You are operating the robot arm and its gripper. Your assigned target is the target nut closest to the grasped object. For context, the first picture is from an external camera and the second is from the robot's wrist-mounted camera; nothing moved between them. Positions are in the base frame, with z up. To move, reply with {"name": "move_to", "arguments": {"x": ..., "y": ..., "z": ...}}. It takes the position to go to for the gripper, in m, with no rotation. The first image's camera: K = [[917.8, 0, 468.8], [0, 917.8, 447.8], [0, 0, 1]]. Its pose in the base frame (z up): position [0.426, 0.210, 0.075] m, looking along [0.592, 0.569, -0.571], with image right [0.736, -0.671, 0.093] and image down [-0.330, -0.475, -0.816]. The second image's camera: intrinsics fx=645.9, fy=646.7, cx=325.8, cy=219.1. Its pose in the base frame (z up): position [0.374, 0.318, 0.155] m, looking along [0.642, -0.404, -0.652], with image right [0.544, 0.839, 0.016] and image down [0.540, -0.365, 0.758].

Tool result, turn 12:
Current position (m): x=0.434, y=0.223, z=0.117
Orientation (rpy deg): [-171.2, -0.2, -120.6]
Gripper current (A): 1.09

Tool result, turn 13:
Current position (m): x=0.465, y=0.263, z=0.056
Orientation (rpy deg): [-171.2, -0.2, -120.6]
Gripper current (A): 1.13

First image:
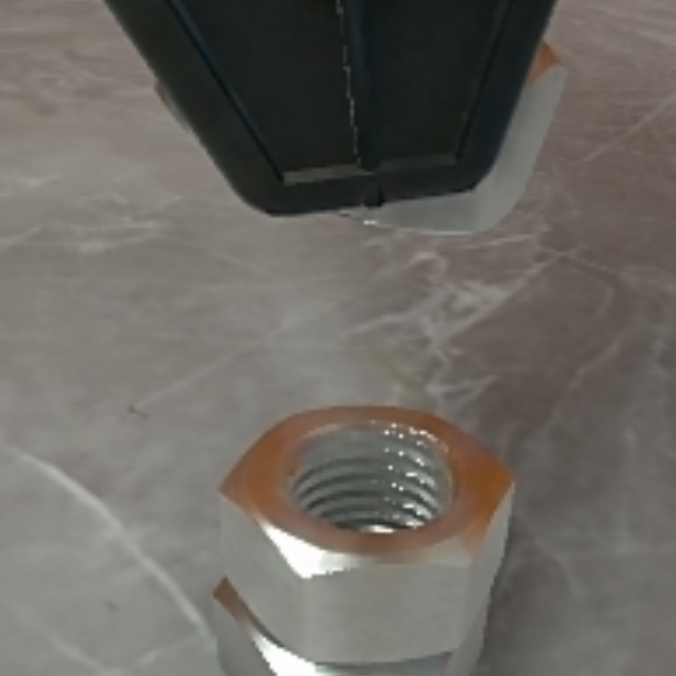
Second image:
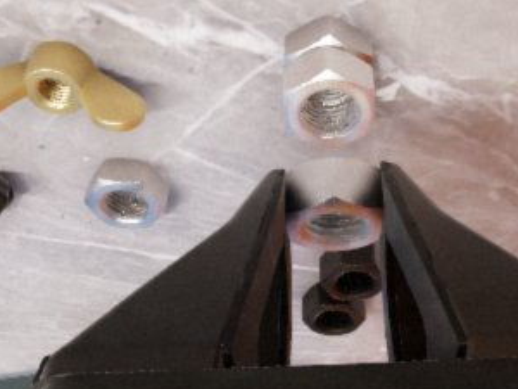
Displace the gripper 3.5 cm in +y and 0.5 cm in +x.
{"name": "move_to", "arguments": {"x": 0.470, "y": 0.298, "z": 0.056}}
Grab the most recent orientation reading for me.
[-171.2, -0.2, -120.6]
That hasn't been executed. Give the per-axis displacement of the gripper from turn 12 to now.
x=0.031, y=0.040, z=-0.061
